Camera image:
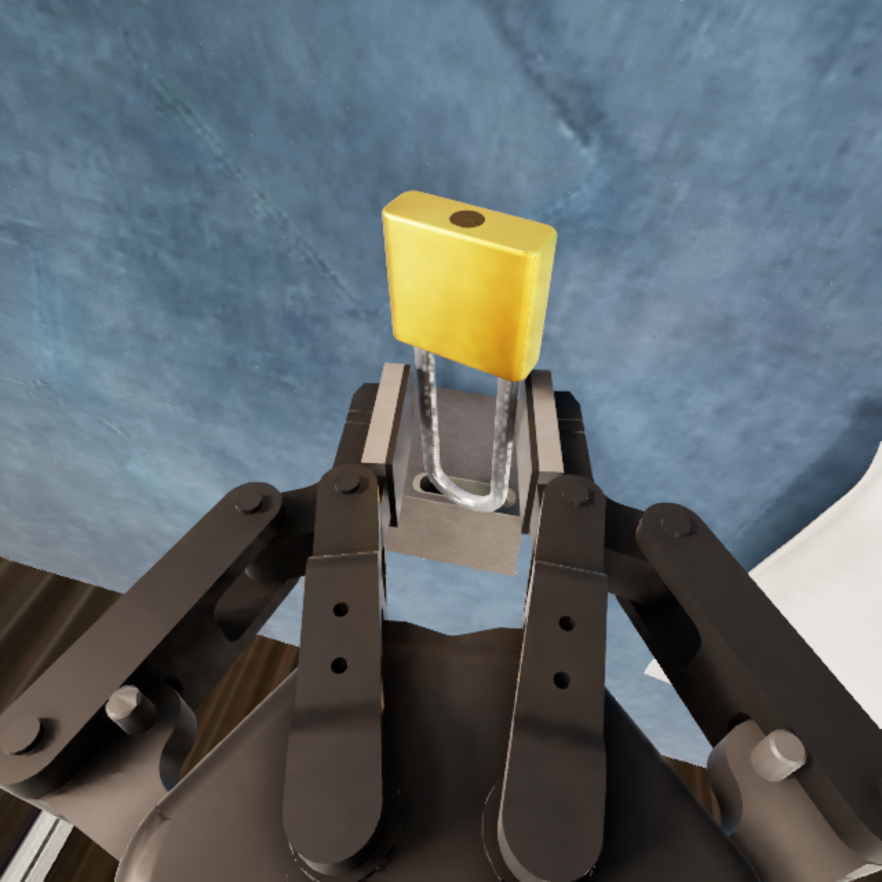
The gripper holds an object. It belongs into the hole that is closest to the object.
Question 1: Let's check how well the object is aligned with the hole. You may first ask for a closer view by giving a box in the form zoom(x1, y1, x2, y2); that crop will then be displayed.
zoom(250, 300, 660, 710)
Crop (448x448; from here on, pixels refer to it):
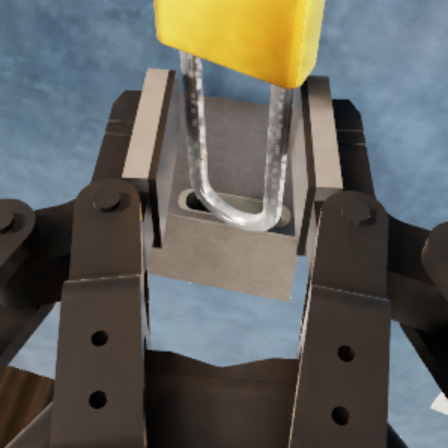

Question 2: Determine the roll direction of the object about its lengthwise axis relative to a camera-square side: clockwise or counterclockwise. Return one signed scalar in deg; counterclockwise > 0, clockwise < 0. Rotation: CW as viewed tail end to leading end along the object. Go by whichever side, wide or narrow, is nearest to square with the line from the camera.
-27.0

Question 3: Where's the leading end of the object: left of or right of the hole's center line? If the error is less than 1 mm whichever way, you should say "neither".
neither

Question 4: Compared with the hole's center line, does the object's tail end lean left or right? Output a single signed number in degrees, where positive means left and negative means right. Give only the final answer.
1.1

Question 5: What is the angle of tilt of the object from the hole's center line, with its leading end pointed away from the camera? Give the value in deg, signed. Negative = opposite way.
0.9

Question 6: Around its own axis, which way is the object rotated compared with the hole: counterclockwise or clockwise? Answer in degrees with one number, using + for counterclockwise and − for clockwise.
-17.4

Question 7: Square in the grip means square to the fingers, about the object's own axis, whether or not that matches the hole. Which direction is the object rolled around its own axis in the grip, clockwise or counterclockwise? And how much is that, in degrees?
Clockwise, 26.2 degrees

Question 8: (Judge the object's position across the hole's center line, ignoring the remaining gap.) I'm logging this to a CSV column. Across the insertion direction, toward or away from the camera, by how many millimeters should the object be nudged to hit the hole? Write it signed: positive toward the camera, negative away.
-7.7

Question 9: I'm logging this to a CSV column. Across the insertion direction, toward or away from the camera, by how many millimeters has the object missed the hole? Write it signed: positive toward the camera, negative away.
7.7
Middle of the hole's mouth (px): [234, 206]
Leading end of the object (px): [234, 222]
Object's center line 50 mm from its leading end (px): [238, 102]
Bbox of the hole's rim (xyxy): [186, 191, 282, 223]
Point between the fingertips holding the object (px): [235, 119]
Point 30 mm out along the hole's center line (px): [238, 140]
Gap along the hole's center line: 2.3 mm
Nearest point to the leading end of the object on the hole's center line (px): [234, 202]
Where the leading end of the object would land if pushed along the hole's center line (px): [234, 226]
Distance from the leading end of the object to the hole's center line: 7.7 mm
